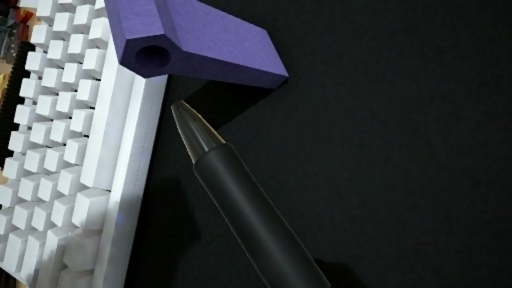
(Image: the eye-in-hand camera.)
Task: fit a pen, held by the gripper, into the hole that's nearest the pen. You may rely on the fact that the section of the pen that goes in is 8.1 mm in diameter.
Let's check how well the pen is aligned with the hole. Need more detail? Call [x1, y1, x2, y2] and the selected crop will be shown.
[40, 0, 320, 280]
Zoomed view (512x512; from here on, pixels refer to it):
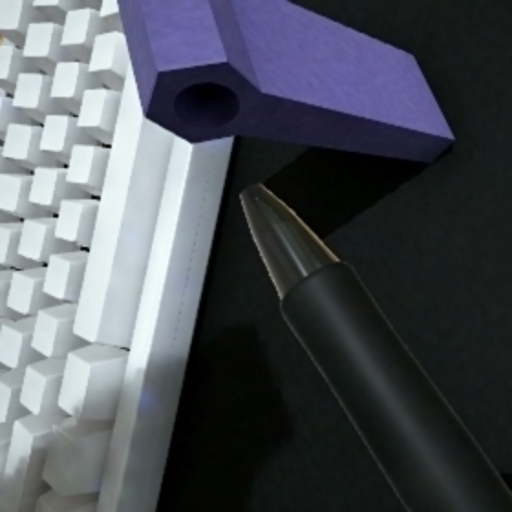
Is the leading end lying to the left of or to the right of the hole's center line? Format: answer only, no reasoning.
Right
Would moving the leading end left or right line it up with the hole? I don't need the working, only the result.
Left
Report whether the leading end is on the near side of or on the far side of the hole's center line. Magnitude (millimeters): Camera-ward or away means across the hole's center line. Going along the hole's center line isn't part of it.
Near side, 3.6 mm
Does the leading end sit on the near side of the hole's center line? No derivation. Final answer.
Yes
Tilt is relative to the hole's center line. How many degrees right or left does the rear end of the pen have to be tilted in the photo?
15° left.
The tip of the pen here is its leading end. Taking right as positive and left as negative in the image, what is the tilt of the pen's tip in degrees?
-15°
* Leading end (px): (251, 192)
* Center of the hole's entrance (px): (207, 106)
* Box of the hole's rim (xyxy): [173, 82, 240, 127]
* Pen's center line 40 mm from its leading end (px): (416, 431)
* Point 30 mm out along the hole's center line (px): (255, 267)
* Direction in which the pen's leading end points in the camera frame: [-0.59, -0.78, 0.23]
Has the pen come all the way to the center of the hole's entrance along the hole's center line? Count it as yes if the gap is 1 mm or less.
No
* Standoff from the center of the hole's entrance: 19.9 mm
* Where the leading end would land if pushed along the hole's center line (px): (219, 87)
